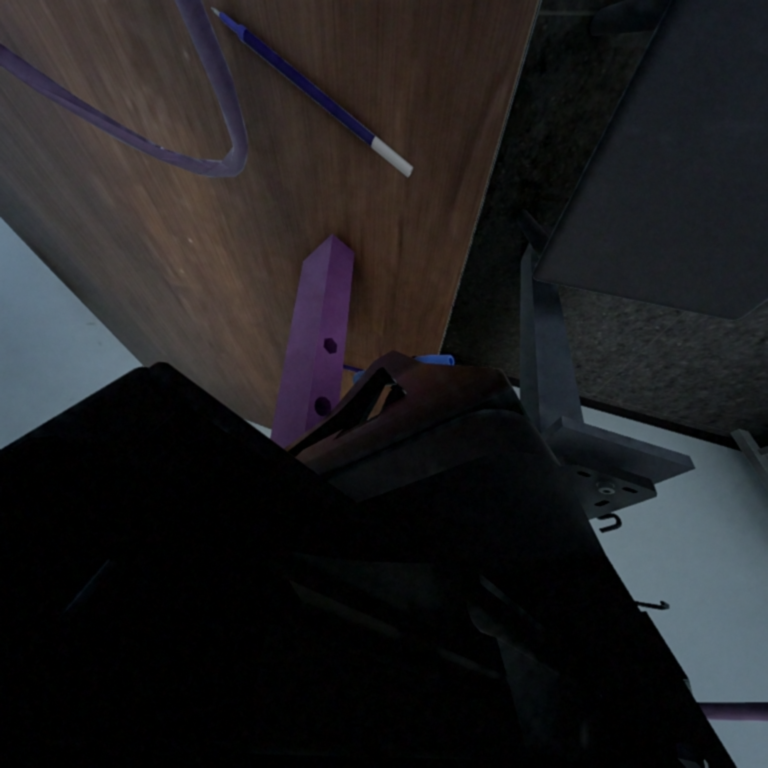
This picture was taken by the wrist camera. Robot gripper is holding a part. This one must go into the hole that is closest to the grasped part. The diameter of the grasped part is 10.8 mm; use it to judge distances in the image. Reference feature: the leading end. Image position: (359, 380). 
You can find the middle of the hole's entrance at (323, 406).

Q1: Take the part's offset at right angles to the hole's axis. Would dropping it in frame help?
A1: Yes
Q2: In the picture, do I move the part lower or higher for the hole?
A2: Move it lower in the picture.
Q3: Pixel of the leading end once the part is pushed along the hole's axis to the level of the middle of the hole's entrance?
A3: (324, 391)
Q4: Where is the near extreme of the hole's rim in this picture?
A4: (314, 408)
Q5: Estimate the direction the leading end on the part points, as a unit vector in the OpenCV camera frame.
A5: [-0.69, 0.12, 0.71]
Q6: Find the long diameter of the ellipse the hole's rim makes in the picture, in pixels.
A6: 20
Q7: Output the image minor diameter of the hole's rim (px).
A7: 17
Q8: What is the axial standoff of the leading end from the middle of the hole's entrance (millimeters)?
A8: 30.4
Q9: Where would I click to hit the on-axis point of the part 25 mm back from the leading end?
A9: (393, 373)
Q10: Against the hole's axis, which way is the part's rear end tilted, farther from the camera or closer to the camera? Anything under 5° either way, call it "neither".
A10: Closer
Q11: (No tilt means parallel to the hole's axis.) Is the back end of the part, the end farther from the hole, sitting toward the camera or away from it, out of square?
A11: Toward the camera
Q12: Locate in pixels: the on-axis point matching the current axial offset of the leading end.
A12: (358, 397)
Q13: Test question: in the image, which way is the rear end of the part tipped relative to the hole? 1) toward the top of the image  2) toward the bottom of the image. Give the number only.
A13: 2
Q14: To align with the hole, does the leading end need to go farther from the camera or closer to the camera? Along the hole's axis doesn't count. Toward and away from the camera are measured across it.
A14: Closer
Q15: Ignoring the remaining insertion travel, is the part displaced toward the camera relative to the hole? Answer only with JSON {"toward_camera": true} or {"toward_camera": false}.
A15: {"toward_camera": false}
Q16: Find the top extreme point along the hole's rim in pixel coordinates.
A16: (320, 396)
